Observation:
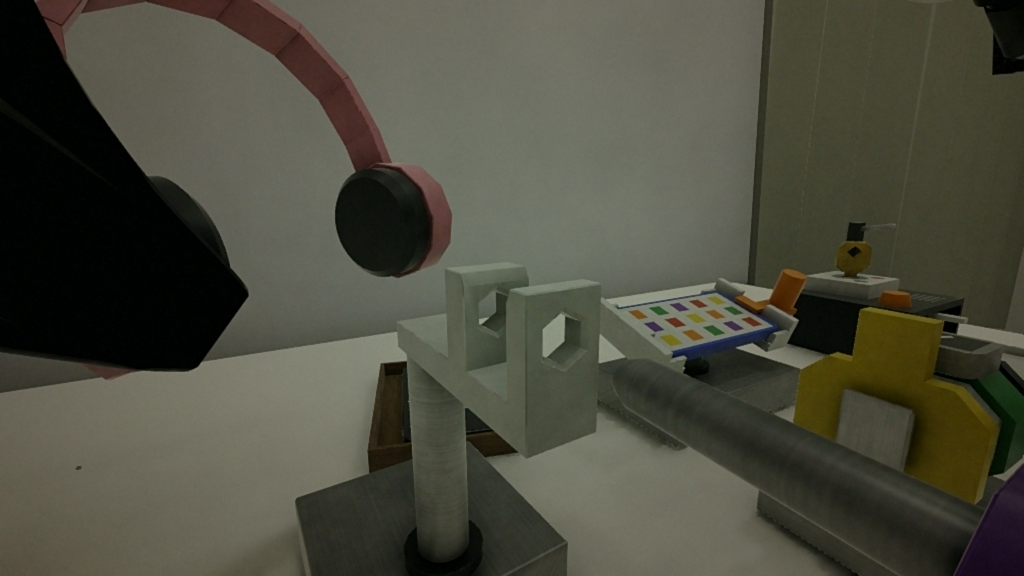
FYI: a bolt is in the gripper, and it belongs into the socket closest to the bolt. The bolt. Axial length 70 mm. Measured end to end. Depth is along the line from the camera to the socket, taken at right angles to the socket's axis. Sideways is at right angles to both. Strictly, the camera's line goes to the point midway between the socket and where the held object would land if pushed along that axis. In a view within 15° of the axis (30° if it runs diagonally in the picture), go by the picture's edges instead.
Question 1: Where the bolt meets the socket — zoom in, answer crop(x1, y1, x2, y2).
crop(360, 116, 820, 576)
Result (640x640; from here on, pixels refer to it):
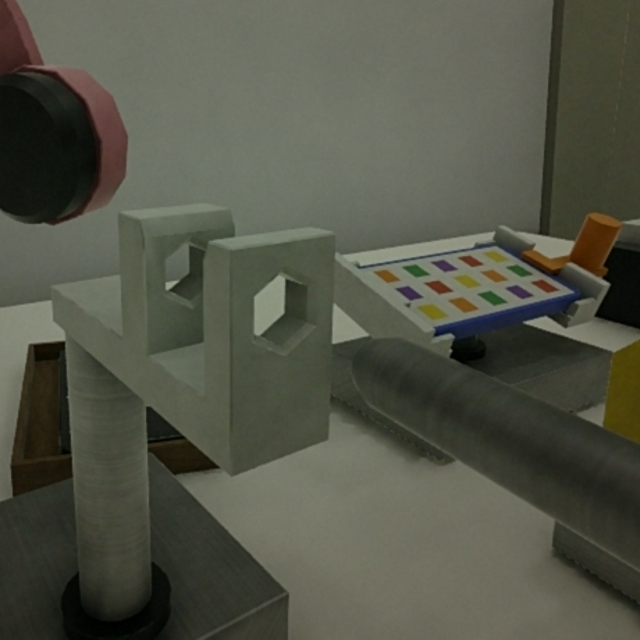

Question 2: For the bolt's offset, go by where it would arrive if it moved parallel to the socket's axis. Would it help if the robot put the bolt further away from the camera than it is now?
Yes

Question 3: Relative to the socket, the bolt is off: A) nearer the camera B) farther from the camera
A

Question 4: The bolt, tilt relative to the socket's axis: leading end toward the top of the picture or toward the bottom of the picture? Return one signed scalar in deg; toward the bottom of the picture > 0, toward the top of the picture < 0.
-3.0

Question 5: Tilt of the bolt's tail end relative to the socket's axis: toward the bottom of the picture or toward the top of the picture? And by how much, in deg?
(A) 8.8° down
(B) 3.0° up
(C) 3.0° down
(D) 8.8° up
C

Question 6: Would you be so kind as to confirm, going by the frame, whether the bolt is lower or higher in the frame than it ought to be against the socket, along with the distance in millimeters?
Lower, 1.5 mm
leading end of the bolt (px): (370,362)
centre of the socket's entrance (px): (285,312)
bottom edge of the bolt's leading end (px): (356,391)
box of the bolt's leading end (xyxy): [346, 332, 392, 392]
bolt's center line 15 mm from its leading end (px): (493,428)
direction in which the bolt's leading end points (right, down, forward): [-0.50, -0.21, 0.84]
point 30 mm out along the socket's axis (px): (486,396)
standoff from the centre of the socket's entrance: 18.4 mm
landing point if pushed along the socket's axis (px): (266,316)
